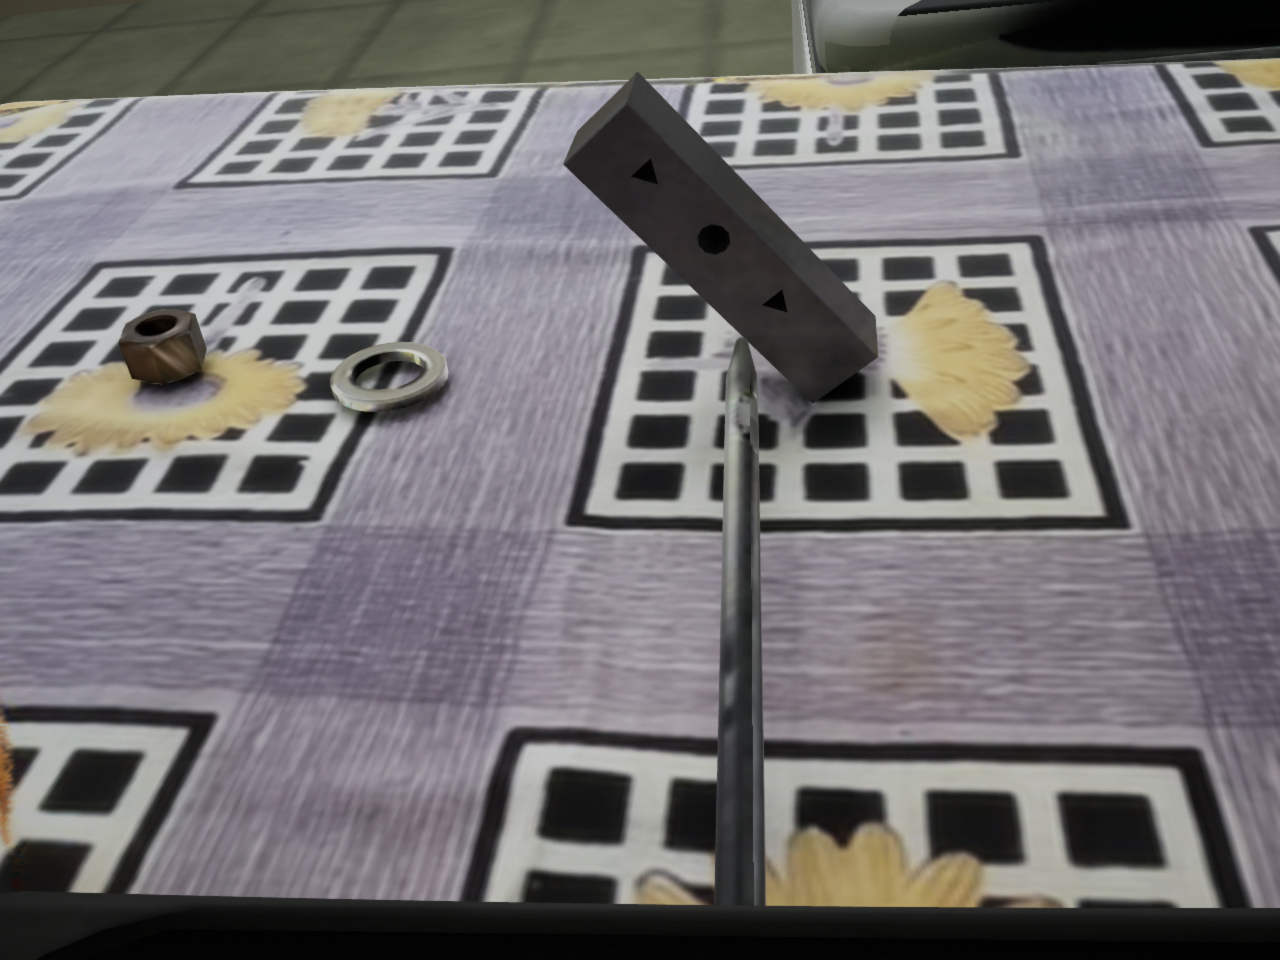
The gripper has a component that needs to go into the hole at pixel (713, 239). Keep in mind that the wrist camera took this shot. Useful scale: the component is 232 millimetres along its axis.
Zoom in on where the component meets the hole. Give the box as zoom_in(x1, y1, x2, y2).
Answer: zoom_in(650, 170, 910, 430)
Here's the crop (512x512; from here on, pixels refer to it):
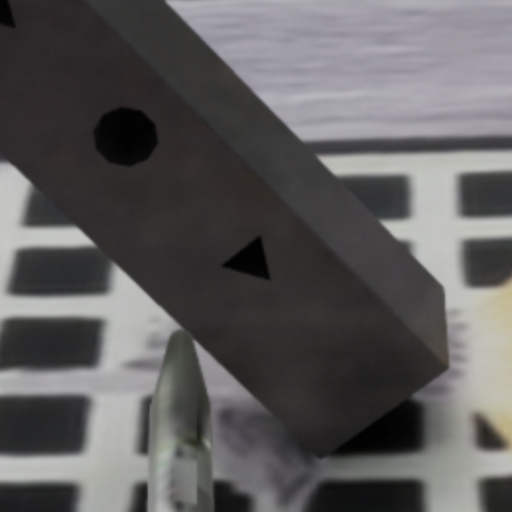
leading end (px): (181, 339)
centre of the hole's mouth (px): (125, 137)
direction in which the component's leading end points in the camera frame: [0.08, -0.60, 0.79]
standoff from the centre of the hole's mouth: 30.5 mm

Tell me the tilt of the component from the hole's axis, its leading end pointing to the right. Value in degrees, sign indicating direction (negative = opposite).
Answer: -2.1

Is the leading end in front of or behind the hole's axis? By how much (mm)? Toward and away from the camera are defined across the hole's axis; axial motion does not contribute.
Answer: 7.2 mm behind
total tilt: 2.2 degrees
